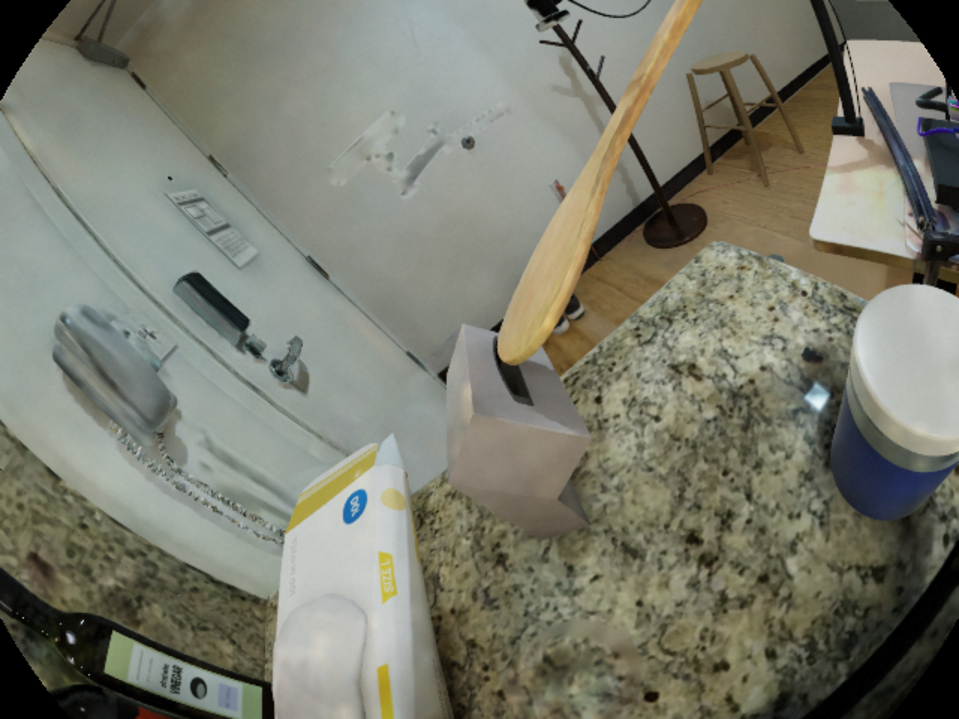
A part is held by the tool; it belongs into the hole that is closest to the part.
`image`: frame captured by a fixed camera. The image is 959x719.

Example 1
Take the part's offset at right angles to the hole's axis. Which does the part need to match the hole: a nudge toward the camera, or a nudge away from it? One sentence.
It needs a nudge away from the camera.
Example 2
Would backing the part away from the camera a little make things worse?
No
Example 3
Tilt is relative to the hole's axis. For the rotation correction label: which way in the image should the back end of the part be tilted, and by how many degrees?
Left, 9°
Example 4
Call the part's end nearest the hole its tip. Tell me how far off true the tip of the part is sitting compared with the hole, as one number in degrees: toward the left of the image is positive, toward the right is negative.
9°
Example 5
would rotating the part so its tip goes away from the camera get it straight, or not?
yes
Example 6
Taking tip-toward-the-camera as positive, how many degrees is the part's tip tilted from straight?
2 degrees
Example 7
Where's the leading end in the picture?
[501, 356]
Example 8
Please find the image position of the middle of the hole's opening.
[507, 364]
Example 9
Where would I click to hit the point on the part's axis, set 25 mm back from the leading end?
[525, 312]
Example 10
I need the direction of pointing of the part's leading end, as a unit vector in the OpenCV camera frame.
[-0.44, 0.82, 0.37]
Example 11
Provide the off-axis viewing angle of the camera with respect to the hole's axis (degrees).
68
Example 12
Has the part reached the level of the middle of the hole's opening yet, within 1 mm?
No
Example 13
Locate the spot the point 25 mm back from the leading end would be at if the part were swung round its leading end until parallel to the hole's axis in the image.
[518, 309]
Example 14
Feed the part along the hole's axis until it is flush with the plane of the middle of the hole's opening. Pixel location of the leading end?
[496, 370]
